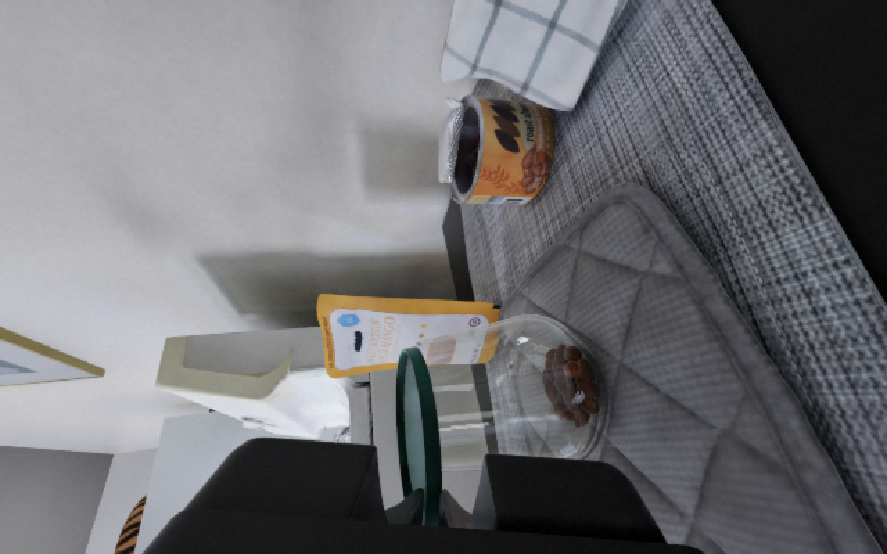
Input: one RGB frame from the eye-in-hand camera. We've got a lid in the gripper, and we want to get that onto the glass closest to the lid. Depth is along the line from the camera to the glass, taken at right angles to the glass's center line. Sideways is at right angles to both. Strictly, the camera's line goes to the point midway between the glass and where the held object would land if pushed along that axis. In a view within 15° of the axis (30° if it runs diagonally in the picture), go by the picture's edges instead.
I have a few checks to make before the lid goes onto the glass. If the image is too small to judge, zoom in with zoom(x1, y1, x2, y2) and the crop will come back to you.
zoom(250, 164, 640, 554)
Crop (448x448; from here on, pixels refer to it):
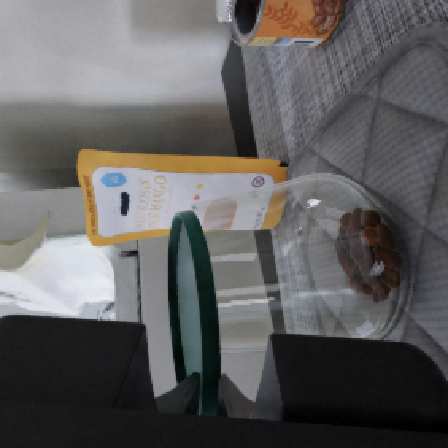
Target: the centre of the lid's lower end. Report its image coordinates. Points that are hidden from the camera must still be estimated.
(194, 308)
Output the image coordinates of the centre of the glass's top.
(197, 274)
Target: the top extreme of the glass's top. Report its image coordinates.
(189, 204)
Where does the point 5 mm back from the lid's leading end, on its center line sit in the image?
(184, 309)
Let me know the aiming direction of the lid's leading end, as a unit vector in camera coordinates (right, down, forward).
[0.96, -0.01, 0.27]
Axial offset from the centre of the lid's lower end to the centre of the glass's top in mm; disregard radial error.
4 mm
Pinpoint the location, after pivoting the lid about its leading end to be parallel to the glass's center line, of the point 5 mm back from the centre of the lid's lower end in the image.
(184, 310)
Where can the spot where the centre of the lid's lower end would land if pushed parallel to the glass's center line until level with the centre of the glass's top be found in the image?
(203, 306)
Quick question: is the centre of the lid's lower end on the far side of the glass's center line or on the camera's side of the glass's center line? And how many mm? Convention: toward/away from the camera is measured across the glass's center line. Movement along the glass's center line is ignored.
Unclear from this view: probably between 21 mm to the camera's side and 3 mm to the camera's side. I'd look again from closer, or from another side.
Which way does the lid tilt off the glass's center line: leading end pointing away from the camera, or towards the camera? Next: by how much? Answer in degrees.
1.0° away
